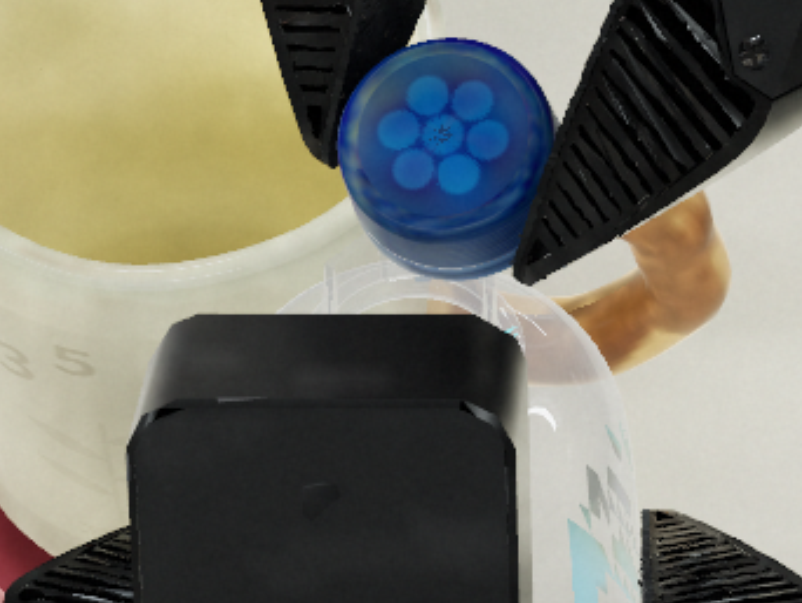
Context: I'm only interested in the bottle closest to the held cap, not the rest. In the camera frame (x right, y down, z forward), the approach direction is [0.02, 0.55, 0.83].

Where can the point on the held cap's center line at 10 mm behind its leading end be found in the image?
(450, 152)
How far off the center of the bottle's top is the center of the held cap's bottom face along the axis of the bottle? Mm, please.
13 mm
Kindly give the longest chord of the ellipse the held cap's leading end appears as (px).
223
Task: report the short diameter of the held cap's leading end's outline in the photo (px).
204
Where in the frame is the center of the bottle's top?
(407, 293)
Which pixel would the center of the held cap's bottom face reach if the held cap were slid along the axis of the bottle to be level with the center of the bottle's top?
(465, 232)
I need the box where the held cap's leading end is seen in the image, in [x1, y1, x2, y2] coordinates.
[352, 74, 571, 282]
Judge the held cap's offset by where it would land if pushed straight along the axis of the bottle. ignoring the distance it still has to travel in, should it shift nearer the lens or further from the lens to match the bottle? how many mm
nearer the lens, 10 mm
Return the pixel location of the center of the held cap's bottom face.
(461, 177)
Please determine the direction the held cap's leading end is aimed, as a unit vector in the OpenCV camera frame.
[0.13, 0.31, 0.94]
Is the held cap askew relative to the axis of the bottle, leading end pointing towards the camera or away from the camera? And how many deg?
15° away
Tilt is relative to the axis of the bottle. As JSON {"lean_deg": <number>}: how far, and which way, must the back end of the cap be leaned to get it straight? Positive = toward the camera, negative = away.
{"lean_deg": -15}
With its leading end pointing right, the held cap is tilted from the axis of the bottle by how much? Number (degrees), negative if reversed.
8
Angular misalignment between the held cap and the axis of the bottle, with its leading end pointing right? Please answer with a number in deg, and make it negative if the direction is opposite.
8
